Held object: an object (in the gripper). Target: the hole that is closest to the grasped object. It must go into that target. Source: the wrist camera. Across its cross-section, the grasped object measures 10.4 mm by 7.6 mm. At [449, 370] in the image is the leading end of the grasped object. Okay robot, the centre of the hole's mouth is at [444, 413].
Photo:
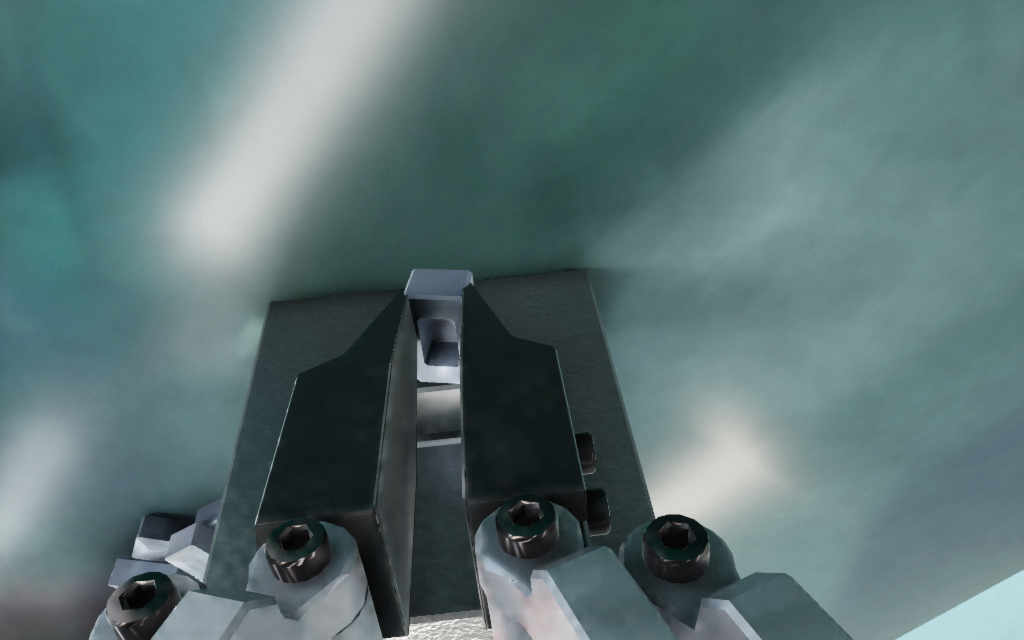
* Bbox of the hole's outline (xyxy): [403, 386, 486, 443]
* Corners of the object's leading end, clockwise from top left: [426, 354], [481, 357], [474, 386], [417, 383]
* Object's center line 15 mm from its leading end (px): [440, 304]
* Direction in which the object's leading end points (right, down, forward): [0.06, 0.77, 0.63]
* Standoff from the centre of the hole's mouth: 9 mm
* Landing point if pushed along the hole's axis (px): [455, 405]
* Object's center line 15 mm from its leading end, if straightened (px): [439, 306]

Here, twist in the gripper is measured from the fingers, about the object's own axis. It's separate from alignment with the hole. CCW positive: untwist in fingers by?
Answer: +12°

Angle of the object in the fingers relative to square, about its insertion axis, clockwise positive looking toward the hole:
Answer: +12°

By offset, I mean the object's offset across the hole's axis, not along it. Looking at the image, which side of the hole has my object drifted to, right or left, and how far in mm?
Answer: Right, 2 mm

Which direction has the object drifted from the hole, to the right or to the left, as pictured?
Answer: It has drifted to the right.

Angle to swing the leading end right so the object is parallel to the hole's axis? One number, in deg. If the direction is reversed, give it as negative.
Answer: 0

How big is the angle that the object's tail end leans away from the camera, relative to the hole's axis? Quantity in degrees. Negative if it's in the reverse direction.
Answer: 1

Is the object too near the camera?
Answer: No

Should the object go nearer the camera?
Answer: Yes

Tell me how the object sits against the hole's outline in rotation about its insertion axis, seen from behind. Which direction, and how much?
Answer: Clockwise, 12 degrees

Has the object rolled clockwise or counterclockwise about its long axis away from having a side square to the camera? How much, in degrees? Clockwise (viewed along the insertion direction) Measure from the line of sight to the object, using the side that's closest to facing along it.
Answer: Clockwise, 17°
